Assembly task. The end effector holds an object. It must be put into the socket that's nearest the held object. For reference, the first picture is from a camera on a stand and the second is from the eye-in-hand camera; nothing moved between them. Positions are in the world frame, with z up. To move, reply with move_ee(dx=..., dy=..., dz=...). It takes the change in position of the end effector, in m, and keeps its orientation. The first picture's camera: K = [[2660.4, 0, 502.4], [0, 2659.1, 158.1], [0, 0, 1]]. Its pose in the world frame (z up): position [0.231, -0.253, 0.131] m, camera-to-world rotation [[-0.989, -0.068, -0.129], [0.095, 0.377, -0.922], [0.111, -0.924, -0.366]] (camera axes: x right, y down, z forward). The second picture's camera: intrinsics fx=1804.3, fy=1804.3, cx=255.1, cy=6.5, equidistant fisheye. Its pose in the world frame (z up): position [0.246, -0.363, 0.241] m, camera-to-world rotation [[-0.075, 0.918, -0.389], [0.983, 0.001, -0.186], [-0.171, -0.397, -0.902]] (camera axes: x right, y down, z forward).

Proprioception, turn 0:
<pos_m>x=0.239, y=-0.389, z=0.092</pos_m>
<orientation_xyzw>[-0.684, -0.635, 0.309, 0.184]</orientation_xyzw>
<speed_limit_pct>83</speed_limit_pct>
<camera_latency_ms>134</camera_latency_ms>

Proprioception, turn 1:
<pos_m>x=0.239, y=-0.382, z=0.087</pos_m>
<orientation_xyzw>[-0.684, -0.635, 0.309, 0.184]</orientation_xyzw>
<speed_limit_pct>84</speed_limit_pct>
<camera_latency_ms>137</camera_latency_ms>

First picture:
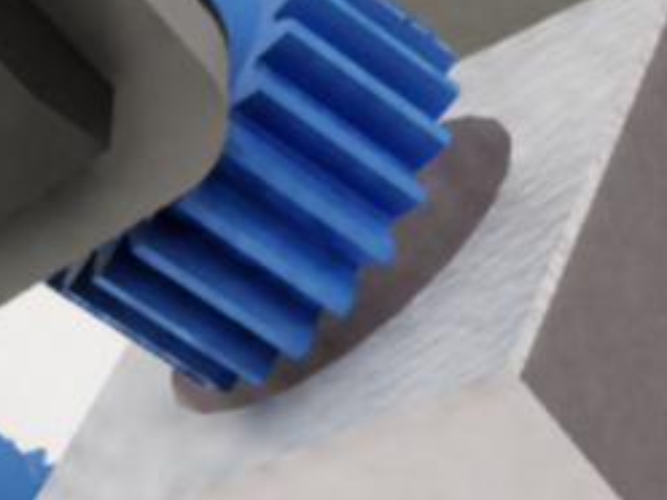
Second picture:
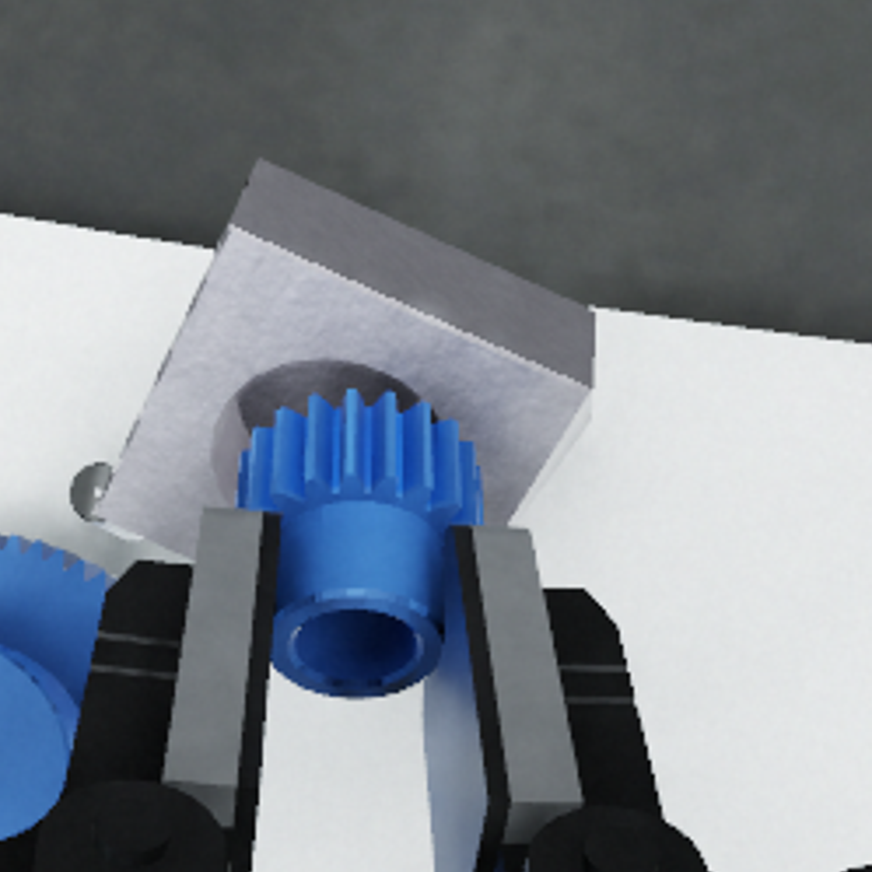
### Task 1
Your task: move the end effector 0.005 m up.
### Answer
move_ee(dx=0.000, dy=0.000, dz=0.005)
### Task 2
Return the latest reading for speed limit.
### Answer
84%
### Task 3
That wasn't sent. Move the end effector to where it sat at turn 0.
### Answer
move_ee(dx=0.000, dy=-0.007, dz=0.005)
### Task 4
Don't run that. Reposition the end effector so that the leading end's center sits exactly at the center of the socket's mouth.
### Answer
move_ee(dx=-0.001, dy=-0.003, dz=-0.004)
